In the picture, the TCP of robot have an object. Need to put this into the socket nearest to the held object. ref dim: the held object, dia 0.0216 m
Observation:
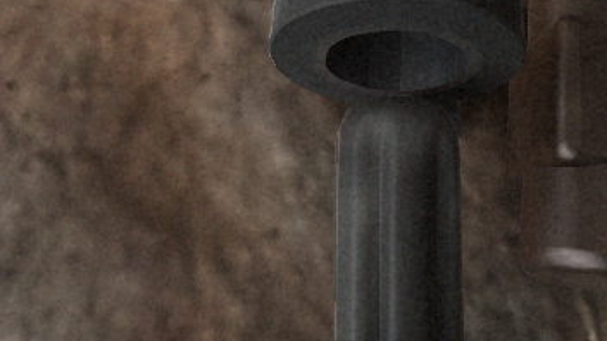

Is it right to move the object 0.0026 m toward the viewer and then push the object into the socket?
Yes. It's already straight, so go ahead.
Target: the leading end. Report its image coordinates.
[396, 105]
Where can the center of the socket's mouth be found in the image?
[396, 64]
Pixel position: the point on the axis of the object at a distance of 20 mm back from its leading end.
[396, 219]
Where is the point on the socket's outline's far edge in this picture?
[395, 91]
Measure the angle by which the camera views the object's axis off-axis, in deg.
69°
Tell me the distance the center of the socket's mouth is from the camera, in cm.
9.3 cm
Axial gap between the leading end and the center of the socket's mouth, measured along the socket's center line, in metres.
0.0068 m
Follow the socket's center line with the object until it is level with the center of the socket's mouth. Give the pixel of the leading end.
[397, 70]
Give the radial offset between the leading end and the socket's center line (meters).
0.0027 m
